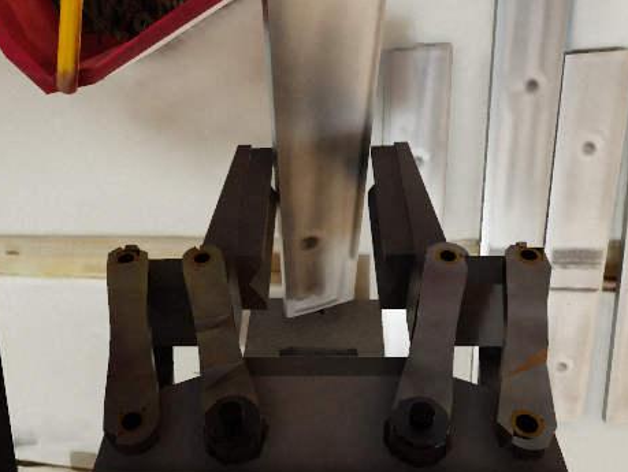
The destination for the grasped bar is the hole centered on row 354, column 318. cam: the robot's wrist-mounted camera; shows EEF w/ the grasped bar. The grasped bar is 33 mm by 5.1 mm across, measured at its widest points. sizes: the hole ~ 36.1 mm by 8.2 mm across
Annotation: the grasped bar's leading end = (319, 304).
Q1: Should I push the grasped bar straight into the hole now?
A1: Not yet. Tilt the grasped bar's rear end 9.1 degrees to the far side, pivoting on its leading end. Roll it 21.4 degrees clockwise, as seen from its rear end. Shift the grasped bar 19 mm to the near side. Then slide it straight in.
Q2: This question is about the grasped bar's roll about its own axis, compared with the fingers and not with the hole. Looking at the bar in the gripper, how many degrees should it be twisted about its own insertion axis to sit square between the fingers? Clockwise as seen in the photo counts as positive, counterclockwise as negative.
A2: 19.7°
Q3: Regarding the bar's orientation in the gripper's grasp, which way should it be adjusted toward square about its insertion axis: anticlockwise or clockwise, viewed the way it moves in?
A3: Clockwise
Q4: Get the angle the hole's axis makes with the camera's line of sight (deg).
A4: 39.0
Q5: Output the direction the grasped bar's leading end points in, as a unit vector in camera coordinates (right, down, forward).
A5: [0.03, 0.58, 0.82]
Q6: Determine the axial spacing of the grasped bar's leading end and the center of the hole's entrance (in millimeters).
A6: 13
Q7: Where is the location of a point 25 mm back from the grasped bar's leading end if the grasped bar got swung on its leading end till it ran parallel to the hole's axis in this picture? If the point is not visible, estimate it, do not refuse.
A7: (319, 264)
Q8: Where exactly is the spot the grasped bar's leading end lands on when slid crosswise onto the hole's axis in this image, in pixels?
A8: (318, 335)
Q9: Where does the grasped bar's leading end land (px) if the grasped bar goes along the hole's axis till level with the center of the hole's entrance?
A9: (319, 323)
